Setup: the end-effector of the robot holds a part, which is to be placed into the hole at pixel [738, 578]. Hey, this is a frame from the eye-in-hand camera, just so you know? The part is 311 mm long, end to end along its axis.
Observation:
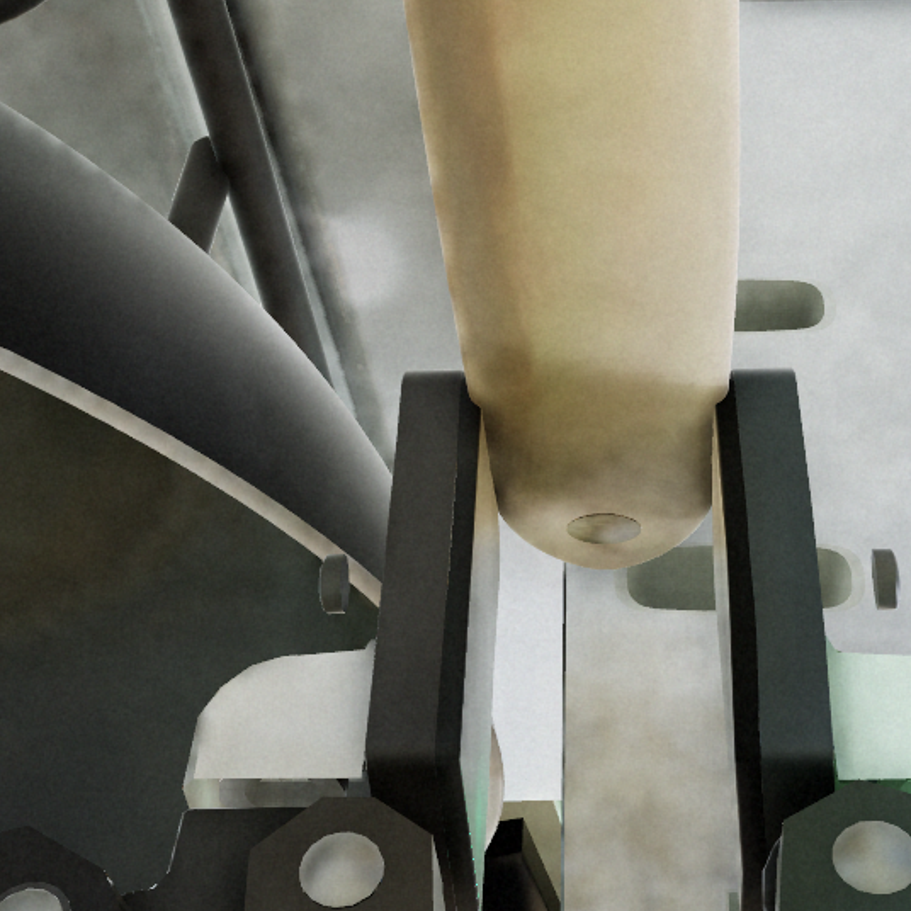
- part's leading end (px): [606, 541]
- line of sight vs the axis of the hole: 30 degrees
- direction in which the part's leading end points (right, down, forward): [0.08, 0.57, 0.82]
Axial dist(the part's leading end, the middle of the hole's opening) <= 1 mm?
no
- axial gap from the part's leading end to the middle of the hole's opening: 12 mm
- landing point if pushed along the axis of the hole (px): [609, 608]
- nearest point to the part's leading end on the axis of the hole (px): [742, 509]
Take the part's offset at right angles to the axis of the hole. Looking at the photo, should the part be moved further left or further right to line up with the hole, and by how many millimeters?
Further right, 12 mm
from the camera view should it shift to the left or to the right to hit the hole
to the right
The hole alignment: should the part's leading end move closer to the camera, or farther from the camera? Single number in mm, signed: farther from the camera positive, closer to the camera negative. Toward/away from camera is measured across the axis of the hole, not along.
4
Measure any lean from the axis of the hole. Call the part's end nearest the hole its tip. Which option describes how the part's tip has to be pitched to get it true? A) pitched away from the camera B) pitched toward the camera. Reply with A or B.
B
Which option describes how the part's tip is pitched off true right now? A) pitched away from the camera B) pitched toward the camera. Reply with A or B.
A
